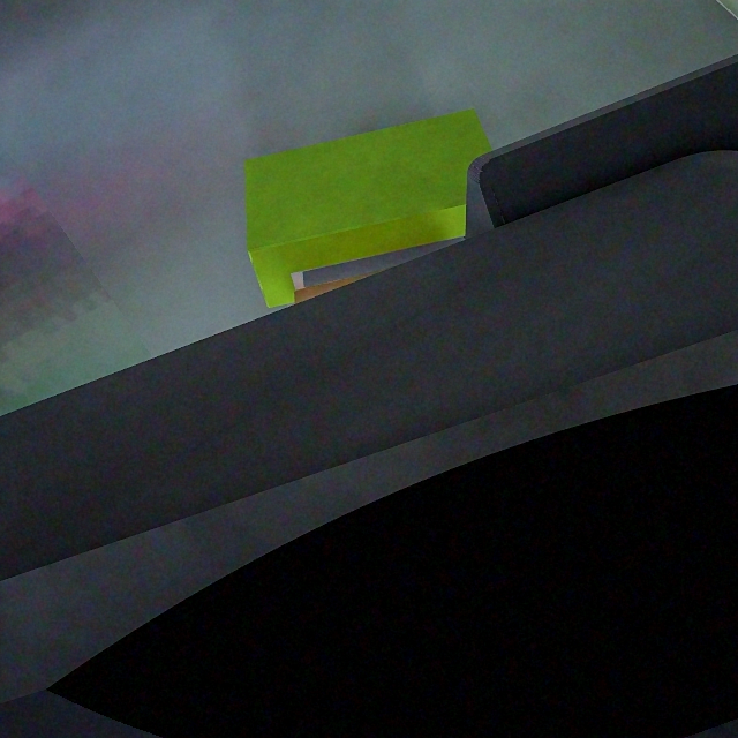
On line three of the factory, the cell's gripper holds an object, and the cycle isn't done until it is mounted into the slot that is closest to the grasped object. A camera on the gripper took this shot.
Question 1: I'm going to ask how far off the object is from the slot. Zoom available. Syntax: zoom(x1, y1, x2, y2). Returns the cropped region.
zoom(190, 100, 510, 420)
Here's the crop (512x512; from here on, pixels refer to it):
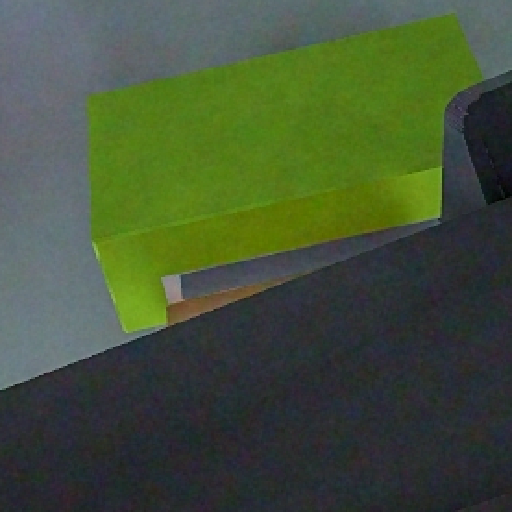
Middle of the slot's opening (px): (311, 258)
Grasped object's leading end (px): (296, 283)
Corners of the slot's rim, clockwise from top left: (175, 275), (443, 216), (446, 242), (182, 299)
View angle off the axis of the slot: 38°
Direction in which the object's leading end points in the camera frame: [-0.09, -0.60, 0.79]
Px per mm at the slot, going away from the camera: 6.6
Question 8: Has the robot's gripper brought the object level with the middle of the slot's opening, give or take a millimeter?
Yes
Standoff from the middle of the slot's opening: 0.8 mm
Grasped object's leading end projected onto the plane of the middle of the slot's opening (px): (295, 279)
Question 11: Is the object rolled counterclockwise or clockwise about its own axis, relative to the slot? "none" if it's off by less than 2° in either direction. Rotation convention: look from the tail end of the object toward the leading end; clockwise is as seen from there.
Counterclockwise
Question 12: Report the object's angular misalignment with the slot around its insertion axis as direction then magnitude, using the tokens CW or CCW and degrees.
CCW 3
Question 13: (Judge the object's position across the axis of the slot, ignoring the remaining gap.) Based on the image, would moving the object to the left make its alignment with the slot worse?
Yes
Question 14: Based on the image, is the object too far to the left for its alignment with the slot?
Yes
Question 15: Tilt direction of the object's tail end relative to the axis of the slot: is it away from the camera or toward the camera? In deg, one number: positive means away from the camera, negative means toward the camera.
-8
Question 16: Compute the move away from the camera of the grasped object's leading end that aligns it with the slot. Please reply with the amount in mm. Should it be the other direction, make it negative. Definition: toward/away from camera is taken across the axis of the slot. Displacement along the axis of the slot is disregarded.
-2.6
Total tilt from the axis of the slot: 8°
